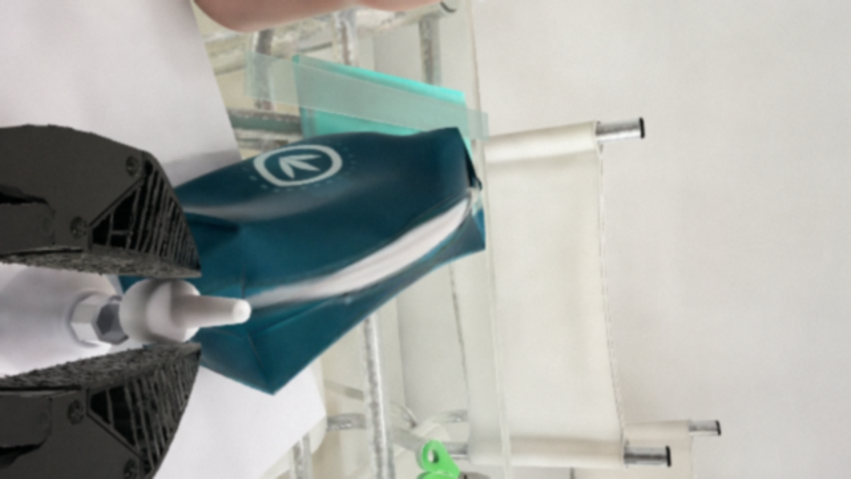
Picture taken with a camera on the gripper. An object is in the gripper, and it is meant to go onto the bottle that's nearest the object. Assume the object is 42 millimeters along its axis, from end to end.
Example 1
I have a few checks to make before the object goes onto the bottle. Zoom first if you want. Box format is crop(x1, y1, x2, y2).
crop(20, 190, 290, 460)
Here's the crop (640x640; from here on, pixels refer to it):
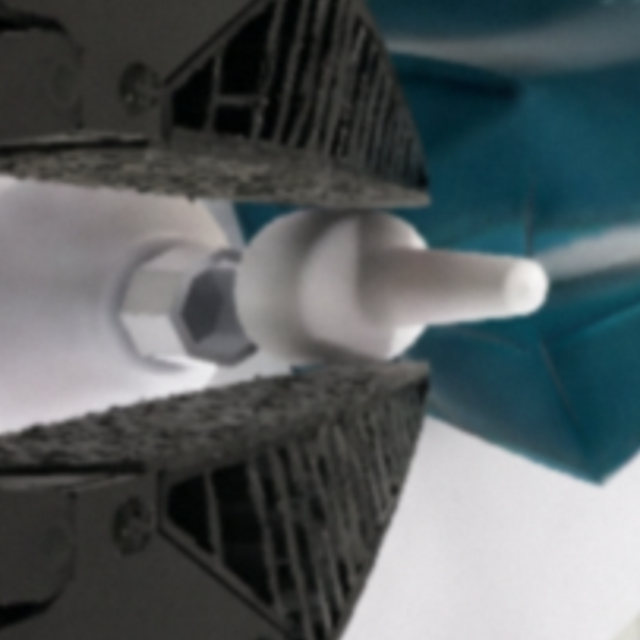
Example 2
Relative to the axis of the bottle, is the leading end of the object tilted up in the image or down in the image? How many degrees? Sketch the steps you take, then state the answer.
Leading end at x=304, y=287
30 mm back along its center line: x=458, y=286
If it were straight, that would be at x=458, y=291
The difference has a component of 5.2 px up in the image
At about 8.84 px/mm, that's 5.2 / 8.84 = 0.6 mm
Its back end leans asin(0.6 / 30) = 1° that way, so its leading end points down in the image
Final answer: Down, 1°
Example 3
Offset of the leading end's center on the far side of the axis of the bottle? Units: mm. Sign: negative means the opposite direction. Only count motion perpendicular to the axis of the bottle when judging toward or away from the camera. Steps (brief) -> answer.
Leading end at x=304, y=287, bottle at x=227, y=307
Gap along the axis ≈ 5.3 mm
Pushed straight on, it lands at x=280, y=287
Its miss has a component of 50.5 px farther from the camera
Scale that way ≈ 7.54 px/mm
Offset = 50.5 / 7.54 = 6.7 mm
Final answer: 6.7
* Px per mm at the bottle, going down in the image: 8.2
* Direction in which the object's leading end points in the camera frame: [-0.83, 0.07, 0.56]
